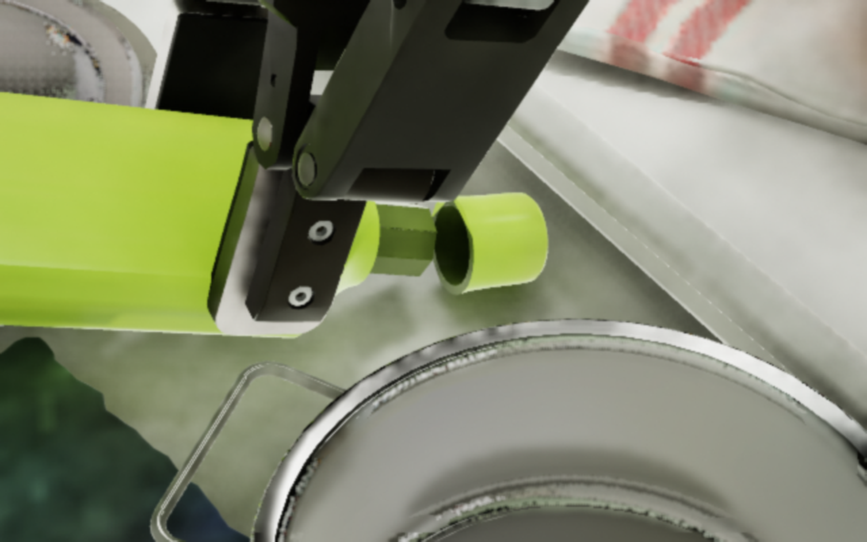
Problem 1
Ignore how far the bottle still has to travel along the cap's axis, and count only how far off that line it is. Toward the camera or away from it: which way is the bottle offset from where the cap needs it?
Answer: Away

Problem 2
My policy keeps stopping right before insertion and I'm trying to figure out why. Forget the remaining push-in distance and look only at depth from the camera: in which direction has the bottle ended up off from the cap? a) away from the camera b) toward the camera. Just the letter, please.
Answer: a

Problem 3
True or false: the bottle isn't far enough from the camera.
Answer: False

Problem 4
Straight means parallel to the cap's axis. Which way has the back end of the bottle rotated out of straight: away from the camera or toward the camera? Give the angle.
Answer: Toward the camera, 6.5°

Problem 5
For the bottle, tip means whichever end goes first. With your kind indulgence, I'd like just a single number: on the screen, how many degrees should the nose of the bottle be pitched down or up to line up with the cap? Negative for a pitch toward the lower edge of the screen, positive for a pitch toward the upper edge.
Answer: +9.0°

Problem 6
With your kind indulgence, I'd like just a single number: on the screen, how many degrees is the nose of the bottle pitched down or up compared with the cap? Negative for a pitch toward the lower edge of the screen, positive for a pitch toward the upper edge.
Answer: -9.0°

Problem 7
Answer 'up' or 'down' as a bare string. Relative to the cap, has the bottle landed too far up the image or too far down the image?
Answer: up

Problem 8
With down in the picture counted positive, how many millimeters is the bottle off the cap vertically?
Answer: -1.6 mm

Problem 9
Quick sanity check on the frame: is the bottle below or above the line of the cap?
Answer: Above
